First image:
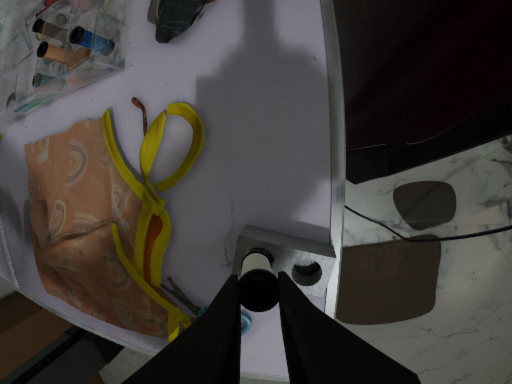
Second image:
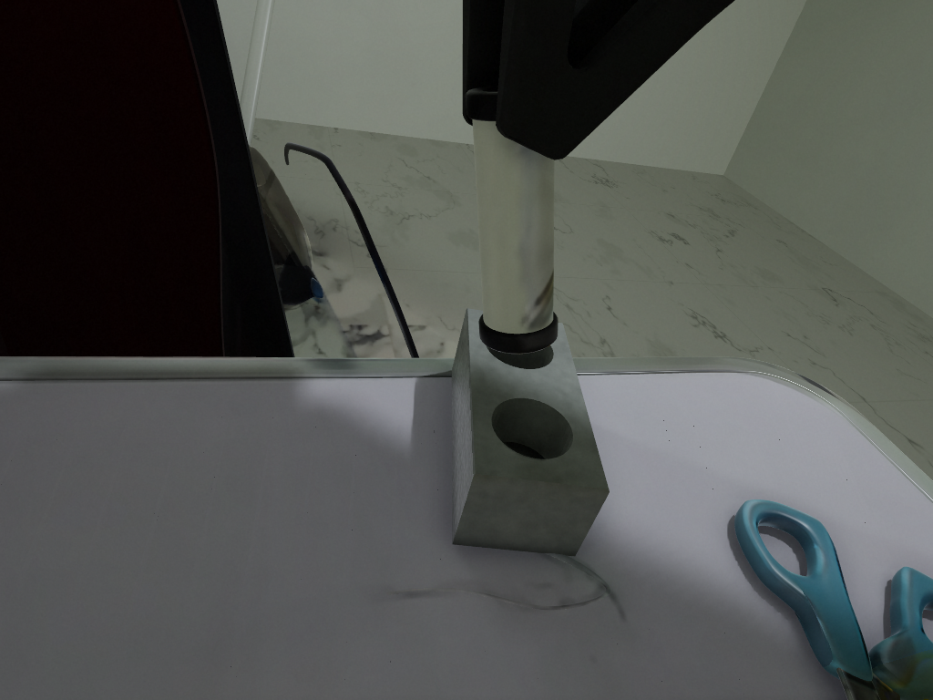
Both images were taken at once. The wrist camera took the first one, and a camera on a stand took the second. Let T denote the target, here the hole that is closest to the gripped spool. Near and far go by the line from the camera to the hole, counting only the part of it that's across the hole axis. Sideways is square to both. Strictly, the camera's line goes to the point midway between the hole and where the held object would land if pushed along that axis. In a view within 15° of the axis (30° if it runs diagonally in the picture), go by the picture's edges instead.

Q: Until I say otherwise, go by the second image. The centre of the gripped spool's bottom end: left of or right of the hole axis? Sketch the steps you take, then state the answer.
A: Leading end at (518, 335), hole at (532, 426)
Gap along the axis ≈ 27.7 mm
Pushed straight in, it lands at (492, 418)
Its miss has a component of 40.4 px left
Scale that way ≈ 3.77 px/mm
Offset = 40.4 / 3.77 = 10.7 mm
=> left
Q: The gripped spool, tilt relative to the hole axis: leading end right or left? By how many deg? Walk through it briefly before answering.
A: Leading end at (518, 335)
30 mm back along its center line: (516, 211)
If it were straight, that would be at (554, 220)
The difference has a component of 40.1 px left
At about 4.75 px/mm, that's 40.1 / 4.75 = 8.4 mm
Its rear end leans asin(8.4 / 30) = 16° that way, so its leading end points right
=> right, 16°
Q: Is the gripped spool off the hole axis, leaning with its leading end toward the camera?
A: yes
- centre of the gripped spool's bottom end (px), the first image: (256, 264)
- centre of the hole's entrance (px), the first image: (259, 261)
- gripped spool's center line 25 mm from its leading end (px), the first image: (255, 274)
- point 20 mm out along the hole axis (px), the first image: (253, 273)
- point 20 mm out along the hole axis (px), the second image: (553, 369)
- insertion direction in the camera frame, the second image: [-0.20, 0.78, 0.59]
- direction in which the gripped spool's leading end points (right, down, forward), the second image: [0.06, 0.87, 0.49]
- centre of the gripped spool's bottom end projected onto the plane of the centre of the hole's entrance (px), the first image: (263, 248)
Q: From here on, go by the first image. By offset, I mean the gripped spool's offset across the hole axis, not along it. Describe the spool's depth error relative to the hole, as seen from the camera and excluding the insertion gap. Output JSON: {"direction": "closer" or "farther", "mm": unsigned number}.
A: {"direction": "closer", "mm": 10.9}
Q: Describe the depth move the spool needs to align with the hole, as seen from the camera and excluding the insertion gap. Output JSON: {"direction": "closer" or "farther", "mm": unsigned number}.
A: {"direction": "farther", "mm": 10.9}
